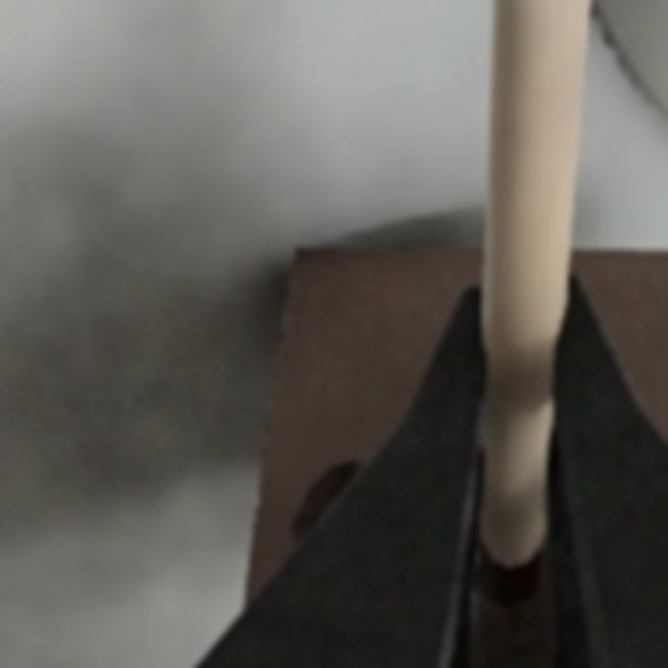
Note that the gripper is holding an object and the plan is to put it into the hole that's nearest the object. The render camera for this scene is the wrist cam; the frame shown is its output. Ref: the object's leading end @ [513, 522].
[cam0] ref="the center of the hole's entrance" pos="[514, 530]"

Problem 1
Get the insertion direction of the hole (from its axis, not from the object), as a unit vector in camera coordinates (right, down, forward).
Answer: [-0.07, 0.81, 0.58]
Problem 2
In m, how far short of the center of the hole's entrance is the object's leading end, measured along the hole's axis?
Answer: 0.0013 m
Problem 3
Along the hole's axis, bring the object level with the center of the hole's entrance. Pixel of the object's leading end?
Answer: [513, 529]
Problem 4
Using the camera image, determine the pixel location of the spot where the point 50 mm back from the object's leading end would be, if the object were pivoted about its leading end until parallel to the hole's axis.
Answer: [526, 210]
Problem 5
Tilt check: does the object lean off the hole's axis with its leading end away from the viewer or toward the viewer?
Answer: away
